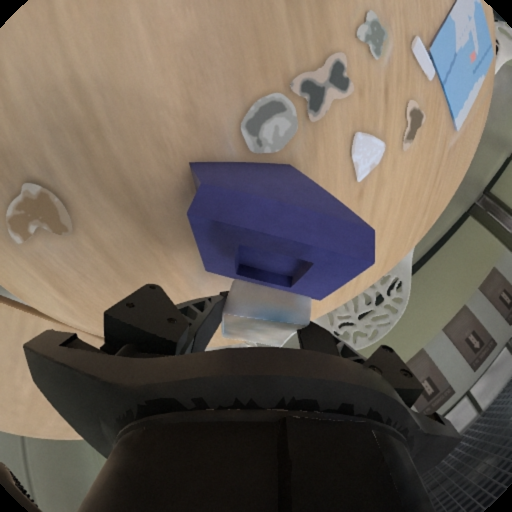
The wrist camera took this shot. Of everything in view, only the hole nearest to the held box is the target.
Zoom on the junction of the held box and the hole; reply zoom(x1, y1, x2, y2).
zoom(180, 210, 350, 380)
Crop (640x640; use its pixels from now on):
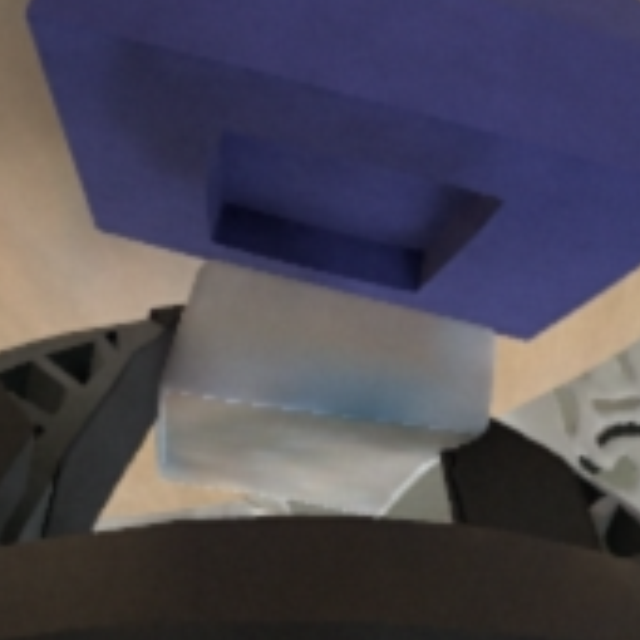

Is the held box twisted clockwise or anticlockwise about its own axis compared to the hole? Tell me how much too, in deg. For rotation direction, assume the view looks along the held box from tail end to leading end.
0.5° clockwise

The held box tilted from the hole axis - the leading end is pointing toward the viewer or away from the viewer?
away

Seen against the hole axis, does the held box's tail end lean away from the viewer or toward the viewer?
toward

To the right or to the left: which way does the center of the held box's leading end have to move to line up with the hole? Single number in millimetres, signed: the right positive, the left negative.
-3.9

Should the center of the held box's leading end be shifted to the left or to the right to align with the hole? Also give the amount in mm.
3.9 mm left

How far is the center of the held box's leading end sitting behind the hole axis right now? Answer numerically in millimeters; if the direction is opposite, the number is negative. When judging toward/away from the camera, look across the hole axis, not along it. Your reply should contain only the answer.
-2.6

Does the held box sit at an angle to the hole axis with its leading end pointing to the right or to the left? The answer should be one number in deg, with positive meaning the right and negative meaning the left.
-0.6

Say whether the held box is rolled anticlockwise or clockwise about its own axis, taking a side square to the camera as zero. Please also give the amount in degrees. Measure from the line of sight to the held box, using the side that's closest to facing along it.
4.9° clockwise
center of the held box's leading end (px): (318, 364)
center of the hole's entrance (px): (332, 224)
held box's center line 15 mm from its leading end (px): (302, 435)
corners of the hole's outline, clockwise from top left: (206, 121), (506, 199), (422, 297), (206, 241)
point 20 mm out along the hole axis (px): (310, 316)
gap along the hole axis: 29.7 mm
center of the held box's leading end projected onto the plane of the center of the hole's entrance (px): (352, 224)
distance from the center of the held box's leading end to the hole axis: 4.6 mm
